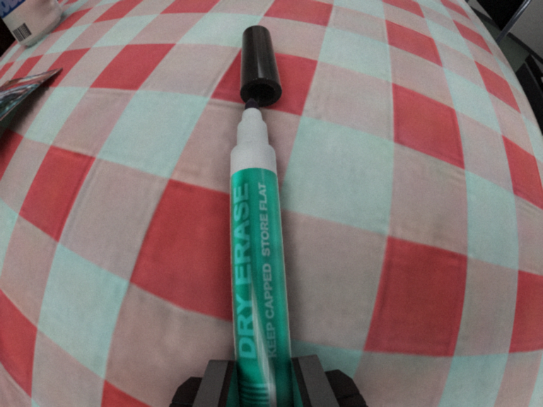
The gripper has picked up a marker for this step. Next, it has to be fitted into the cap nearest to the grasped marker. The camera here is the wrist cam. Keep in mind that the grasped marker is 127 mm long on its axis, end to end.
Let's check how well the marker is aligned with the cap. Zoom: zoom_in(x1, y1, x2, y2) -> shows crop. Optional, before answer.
zoom_in(200, 70, 300, 170)
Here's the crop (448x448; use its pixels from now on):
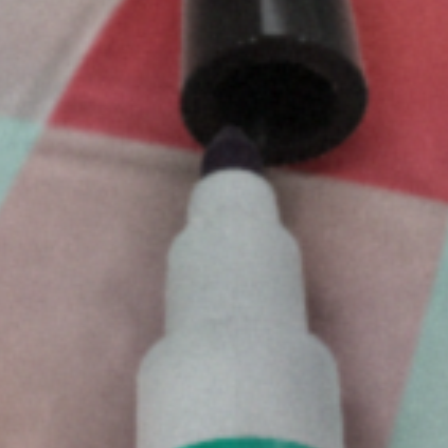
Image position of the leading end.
(230,129)
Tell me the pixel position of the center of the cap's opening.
(274,107)
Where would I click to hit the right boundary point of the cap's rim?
(338,103)
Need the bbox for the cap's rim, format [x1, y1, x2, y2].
[211, 62, 337, 148]
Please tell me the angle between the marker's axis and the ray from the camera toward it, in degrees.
43
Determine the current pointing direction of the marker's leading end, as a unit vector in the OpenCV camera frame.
[-0.06, -0.92, 0.38]
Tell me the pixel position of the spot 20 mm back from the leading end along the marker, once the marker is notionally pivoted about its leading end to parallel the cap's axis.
(240,312)
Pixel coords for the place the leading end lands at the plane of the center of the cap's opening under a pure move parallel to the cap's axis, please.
(230,122)
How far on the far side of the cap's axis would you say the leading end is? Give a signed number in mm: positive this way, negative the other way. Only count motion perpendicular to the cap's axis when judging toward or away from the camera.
1.6
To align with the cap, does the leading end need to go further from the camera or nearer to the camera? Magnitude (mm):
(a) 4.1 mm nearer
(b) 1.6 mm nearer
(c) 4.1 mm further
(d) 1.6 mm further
b
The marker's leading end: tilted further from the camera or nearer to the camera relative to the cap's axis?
Further
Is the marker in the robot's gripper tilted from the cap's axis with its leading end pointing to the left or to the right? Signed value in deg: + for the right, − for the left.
1
